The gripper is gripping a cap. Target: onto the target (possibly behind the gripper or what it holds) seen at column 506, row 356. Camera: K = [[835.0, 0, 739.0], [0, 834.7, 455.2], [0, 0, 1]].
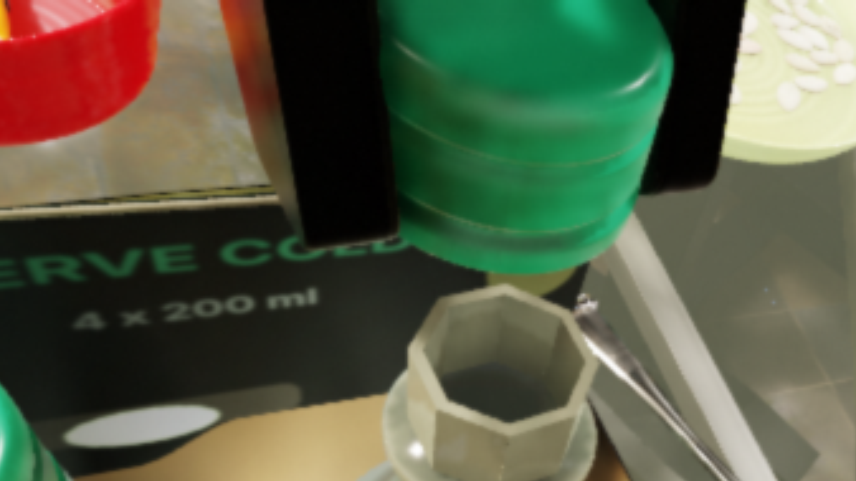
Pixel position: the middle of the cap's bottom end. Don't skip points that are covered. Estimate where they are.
(496, 174)
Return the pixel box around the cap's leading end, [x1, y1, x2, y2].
[345, 82, 632, 279]
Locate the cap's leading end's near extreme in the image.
(478, 276)
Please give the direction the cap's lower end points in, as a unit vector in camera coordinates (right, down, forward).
[-0.32, 0.51, 0.80]
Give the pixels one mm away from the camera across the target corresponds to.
7.3
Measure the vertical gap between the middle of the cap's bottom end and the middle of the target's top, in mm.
21 mm
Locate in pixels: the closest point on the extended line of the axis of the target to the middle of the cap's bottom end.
(531, 222)
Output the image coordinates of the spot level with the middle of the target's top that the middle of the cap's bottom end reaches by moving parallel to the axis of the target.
(478, 315)
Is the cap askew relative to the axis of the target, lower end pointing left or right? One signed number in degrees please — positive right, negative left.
1
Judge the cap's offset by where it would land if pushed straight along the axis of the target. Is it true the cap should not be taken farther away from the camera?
Yes
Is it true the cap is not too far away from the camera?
No
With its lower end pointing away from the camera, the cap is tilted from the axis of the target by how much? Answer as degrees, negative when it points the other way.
-1
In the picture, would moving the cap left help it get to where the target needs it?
No
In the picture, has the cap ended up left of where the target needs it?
Yes
